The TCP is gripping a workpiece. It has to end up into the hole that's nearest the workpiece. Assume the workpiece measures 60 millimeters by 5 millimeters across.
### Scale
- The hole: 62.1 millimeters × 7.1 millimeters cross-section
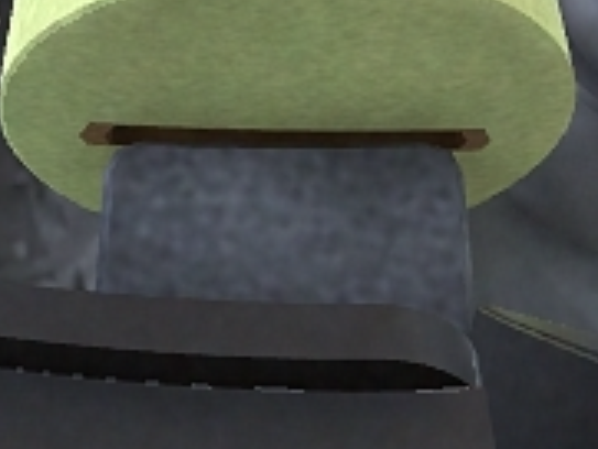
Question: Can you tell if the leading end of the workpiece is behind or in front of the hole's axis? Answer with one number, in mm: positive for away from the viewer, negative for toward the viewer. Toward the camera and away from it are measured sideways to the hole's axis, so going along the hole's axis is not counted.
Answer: 0.0
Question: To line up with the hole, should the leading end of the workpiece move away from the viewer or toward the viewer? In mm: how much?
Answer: 0.0 mm
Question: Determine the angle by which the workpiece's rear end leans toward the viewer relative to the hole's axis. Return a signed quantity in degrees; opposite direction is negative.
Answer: -7
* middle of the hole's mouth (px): x=288, y=141
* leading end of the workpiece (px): x=284, y=143
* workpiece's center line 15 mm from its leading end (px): x=285, y=227
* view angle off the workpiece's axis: 69 degrees
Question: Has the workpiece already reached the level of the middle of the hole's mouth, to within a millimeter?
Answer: yes
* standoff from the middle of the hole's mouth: 0.5 mm
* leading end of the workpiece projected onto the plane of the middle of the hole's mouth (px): x=284, y=141
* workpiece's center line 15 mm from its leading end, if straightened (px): x=286, y=223
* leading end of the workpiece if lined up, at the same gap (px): x=288, y=143
